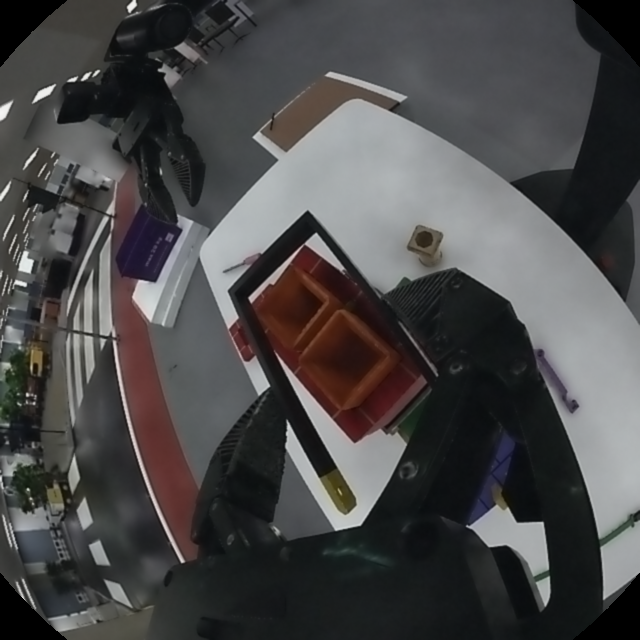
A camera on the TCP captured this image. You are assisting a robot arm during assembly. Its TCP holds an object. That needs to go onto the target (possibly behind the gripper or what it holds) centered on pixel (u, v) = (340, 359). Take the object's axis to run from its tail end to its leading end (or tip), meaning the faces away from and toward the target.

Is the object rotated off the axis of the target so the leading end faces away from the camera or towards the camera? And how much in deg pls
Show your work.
Leading end at (335, 353)
10 mm back along its center line: (327, 352)
If it were straight, that would be at (327, 352)
The difference has a component of 0.0 px away from the camera
At about 1.73 px/mm, that's 0.0 / 1.73 = 0.0 mm
Its tail end leans asin(0.0 / 10) = 0° that way
Answer: 0°

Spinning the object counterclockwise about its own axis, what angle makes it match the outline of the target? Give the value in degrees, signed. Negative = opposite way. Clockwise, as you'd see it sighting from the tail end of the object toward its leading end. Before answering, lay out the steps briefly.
Across its leading end, its midline runs from (277, 258) to (412, 478)
Matched to the target, that would run from (261, 277) to (439, 459)
So it's rolled about 12° clockwise
Answer: 12

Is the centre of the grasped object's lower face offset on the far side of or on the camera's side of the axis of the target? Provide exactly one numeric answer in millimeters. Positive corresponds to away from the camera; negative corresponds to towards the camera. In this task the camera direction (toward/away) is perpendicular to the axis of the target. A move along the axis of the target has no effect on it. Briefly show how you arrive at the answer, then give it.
Leading end at (335, 353), target at (340, 359)
Gap along the axis ≈ 2.0 mm
Pushed straight on, it lands at (337, 354)
Its miss has a component of 4.3 px away from the camera
Scale that way ≈ 1.66 px/mm
Offset = 4.3 / 1.66 = 2.6 mm
Answer: 2.6

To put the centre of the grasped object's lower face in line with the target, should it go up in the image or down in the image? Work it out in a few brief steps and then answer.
Leading end at (335, 353), target at (340, 359)
Gap along the axis ≈ 2.0 mm
Pushed straight on, it lands at (337, 354)
Its miss has a component of 4.5 px up in the image
Scale that way ≈ 1.83 px/mm
Offset = 4.5 / 1.83 = 2.5 mm
Answer: Down
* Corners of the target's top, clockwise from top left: (339, 305), (395, 355), (341, 414), (294, 361)
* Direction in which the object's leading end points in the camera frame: [0.49, 0.18, 0.86]
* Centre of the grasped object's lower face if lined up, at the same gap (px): (339, 358)
